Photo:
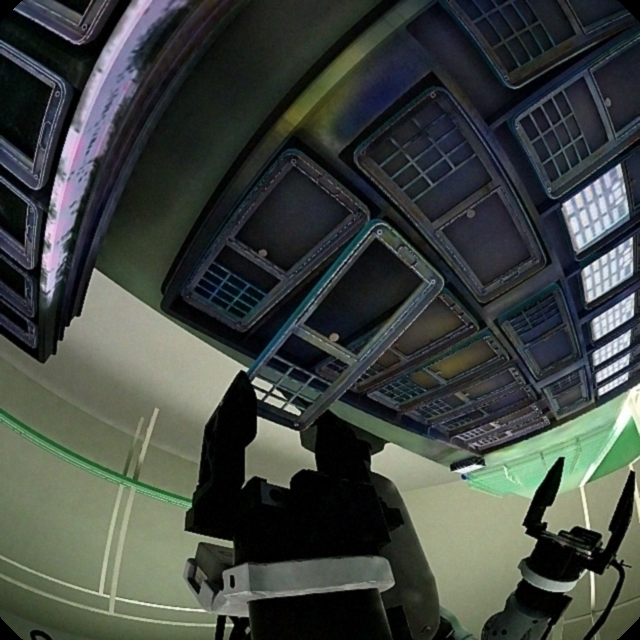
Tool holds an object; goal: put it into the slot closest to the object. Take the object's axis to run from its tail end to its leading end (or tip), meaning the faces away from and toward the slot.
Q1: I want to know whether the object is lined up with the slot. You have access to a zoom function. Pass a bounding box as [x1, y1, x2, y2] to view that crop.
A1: [200, 160, 580, 540]
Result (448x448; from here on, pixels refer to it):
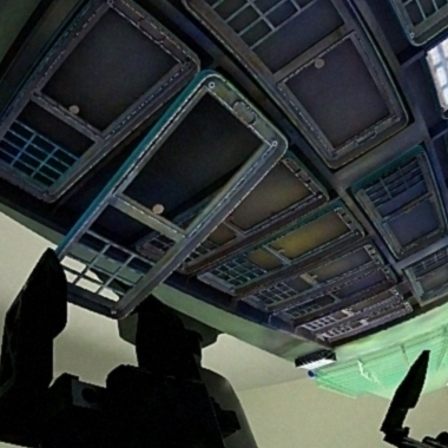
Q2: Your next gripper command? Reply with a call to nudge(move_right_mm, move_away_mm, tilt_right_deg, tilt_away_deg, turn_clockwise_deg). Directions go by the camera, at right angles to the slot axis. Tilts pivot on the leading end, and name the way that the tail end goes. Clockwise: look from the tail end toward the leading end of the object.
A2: nudge(3.6, 14.6, -14, 18, 0)
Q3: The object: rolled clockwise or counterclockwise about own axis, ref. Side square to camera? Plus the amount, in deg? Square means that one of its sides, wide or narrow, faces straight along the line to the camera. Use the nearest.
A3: 33° counterclockwise
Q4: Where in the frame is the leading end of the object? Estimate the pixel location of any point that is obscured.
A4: [154, 211]
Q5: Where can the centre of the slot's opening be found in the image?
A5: [162, 179]
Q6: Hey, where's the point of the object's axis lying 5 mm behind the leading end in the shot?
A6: [156, 217]
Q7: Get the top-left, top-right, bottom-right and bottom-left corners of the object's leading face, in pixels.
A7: [204, 63], [283, 138], [118, 311], [33, 276]
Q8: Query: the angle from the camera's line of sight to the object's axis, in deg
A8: 36
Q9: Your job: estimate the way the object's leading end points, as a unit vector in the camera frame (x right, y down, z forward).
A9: [-0.18, -0.50, 0.85]
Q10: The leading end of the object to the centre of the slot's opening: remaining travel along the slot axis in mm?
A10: 34.7 mm
